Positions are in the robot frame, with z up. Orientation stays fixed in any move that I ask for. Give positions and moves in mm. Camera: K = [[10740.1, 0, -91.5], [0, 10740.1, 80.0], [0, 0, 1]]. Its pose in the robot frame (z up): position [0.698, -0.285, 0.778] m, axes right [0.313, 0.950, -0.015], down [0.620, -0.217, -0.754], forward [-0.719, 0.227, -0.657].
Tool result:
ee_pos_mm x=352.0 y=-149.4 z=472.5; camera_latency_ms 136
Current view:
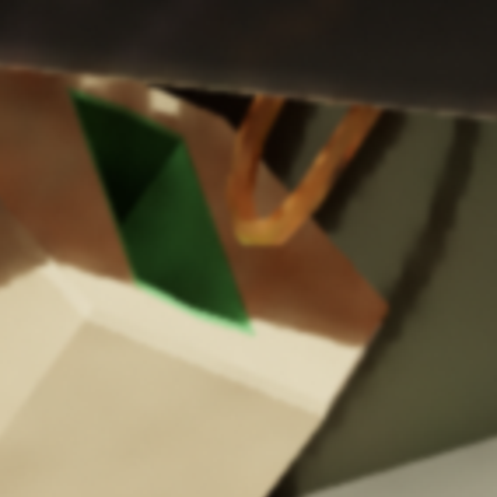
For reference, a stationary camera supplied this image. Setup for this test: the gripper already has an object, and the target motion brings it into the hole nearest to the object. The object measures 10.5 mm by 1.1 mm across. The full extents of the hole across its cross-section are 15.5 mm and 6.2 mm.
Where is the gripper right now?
x=352.0 y=-149.4 z=472.5
